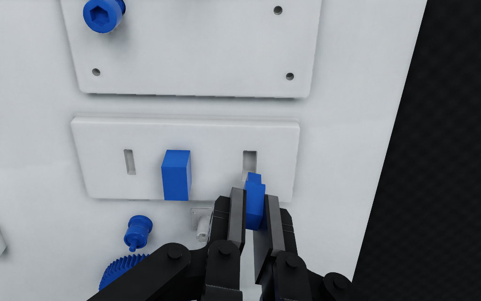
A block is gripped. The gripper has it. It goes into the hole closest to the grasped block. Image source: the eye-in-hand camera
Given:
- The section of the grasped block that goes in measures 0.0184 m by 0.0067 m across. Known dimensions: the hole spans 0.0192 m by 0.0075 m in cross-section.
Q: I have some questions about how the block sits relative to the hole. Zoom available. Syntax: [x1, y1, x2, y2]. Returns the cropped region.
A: [210, 100, 340, 230]
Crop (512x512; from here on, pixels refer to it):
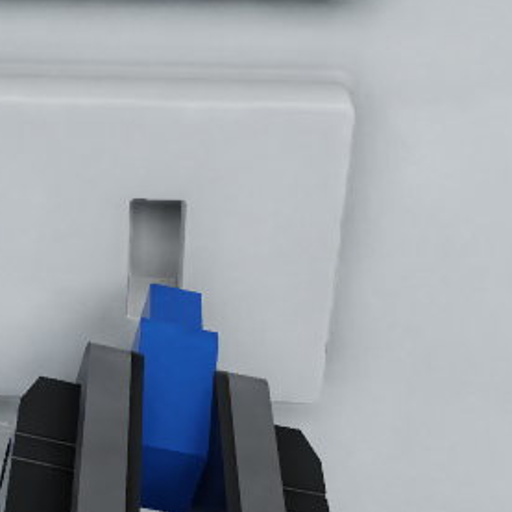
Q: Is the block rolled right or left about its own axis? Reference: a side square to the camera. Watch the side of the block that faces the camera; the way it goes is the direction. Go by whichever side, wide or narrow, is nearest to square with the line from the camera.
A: right
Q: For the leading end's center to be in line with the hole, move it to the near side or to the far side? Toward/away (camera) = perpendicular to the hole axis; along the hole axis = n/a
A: near side
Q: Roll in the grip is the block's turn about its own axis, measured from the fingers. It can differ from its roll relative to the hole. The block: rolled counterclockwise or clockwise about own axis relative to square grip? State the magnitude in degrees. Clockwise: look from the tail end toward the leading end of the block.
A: 1° counterclockwise
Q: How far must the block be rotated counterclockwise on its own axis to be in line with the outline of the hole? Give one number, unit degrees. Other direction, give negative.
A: +13
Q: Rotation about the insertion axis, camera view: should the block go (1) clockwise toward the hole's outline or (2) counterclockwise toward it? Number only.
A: 2
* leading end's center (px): (158, 343)
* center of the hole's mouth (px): (156, 260)
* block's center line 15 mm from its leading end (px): (159, 419)
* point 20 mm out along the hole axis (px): (158, 351)
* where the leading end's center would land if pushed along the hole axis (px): (157, 290)
